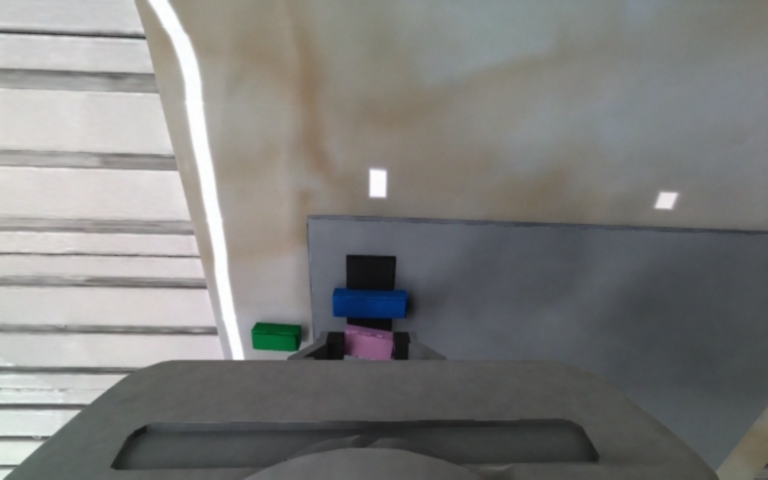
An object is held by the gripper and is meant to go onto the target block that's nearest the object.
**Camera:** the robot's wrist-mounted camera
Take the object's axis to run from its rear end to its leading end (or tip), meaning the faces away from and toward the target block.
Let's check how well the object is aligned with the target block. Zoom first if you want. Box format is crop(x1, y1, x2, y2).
crop(300, 280, 430, 410)
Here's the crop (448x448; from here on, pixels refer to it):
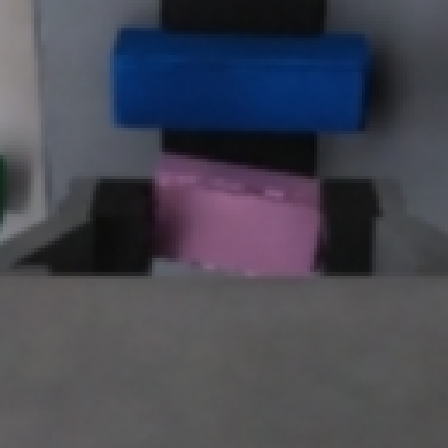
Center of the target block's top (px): (240, 101)
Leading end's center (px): (236, 207)
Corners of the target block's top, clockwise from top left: (115, 65), (366, 72), (360, 135), (117, 128)
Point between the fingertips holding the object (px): (236, 210)
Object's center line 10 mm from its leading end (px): (235, 228)
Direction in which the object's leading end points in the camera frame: [-0.04, -0.03, 1.00]
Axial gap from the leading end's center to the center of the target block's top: 4.0 mm
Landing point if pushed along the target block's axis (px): (237, 192)

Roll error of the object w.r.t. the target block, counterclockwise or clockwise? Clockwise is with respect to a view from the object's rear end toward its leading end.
Clockwise

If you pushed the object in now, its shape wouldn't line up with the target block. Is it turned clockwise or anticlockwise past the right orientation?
It's turned clockwise past it.

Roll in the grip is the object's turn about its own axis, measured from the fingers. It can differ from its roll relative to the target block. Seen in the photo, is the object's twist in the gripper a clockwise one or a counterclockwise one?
It's a clockwise twist.

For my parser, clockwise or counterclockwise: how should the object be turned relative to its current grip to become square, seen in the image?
counterclockwise

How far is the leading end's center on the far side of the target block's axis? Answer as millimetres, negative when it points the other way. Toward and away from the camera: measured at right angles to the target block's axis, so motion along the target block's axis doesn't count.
+21.4

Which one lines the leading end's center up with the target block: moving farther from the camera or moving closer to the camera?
Closer

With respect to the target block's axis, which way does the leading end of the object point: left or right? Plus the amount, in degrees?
0°

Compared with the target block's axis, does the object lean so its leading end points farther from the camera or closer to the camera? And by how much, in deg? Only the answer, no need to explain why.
20° farther

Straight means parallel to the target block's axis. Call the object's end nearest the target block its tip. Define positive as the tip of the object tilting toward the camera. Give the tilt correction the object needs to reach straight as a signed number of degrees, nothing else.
20
